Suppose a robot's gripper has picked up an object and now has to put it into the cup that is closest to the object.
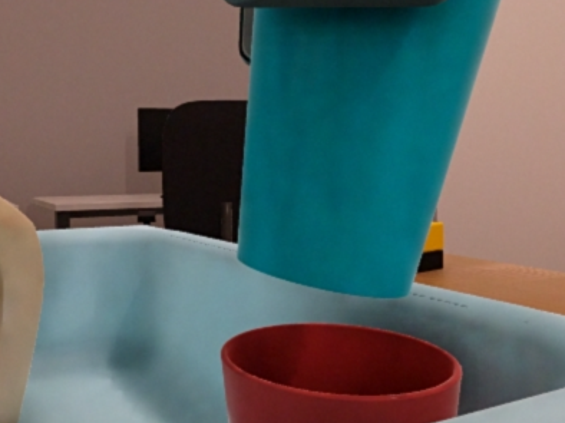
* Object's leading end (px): [319, 273]
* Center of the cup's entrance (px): [334, 353]
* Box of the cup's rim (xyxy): [227, 324, 451, 395]
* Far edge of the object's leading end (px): [320, 260]
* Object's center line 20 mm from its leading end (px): [339, 165]
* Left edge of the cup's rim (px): [228, 345]
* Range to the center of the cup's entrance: 11.4 cm
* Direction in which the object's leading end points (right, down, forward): [-0.16, 0.98, 0.05]
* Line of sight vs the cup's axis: 73°
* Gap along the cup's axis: 15 mm
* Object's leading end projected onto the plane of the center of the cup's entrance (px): [320, 352]
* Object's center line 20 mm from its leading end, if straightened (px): [319, 164]
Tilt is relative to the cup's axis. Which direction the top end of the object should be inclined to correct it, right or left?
It should be inclined to the left.
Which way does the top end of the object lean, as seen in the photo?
Right
